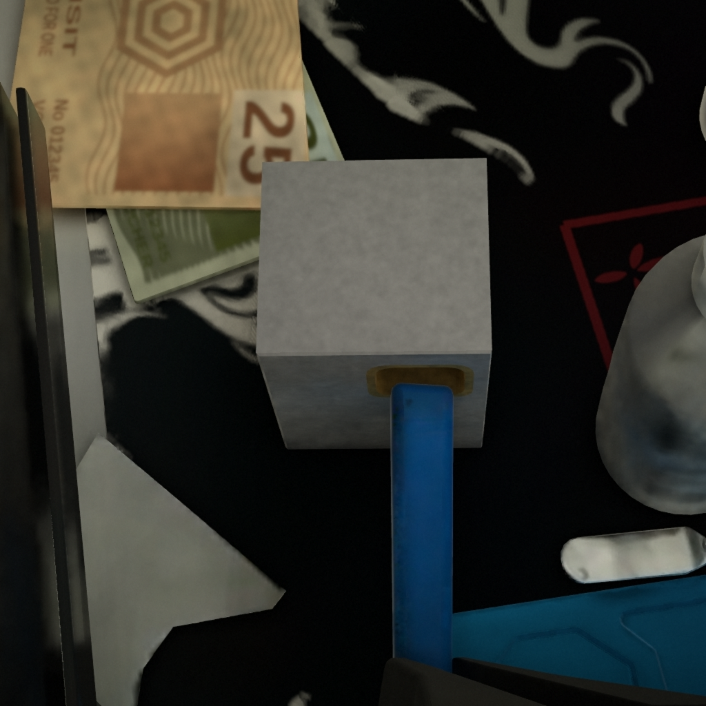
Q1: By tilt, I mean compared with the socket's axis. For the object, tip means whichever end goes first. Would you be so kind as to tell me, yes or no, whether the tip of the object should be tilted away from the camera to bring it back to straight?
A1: Yes
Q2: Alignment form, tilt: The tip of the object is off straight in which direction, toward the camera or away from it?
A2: The tip is off straight by 5° toward the camera.
